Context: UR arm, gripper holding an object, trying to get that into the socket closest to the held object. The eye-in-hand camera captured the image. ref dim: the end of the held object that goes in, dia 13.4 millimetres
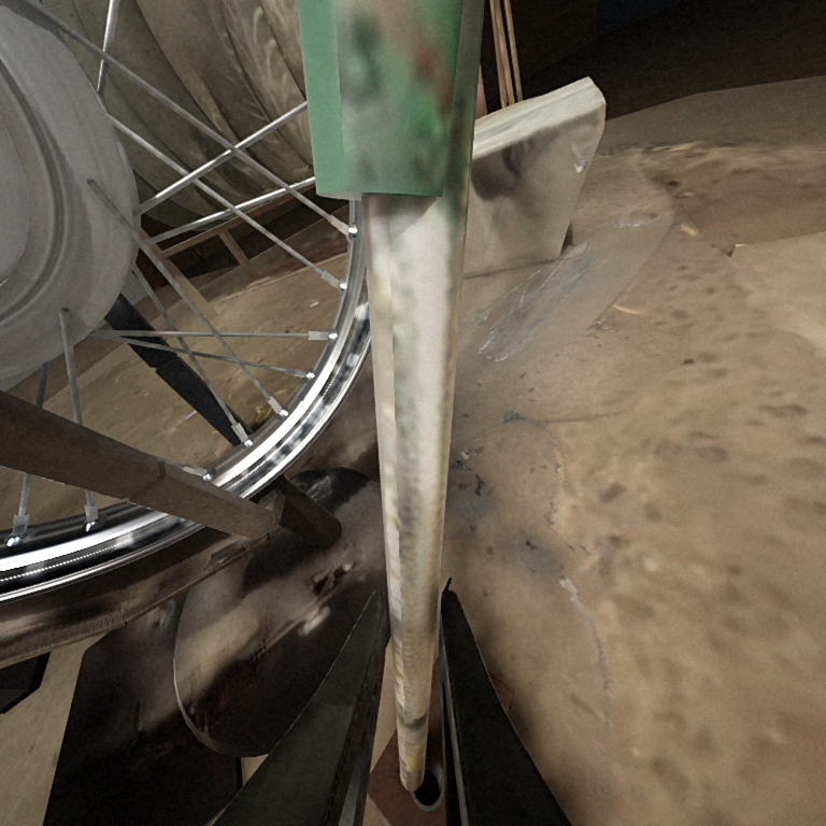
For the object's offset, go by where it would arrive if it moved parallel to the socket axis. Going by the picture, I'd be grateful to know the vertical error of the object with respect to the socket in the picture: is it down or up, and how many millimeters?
Up, 3.2 mm

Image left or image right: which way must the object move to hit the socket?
Image right

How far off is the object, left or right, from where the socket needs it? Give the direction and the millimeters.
8.3 mm left
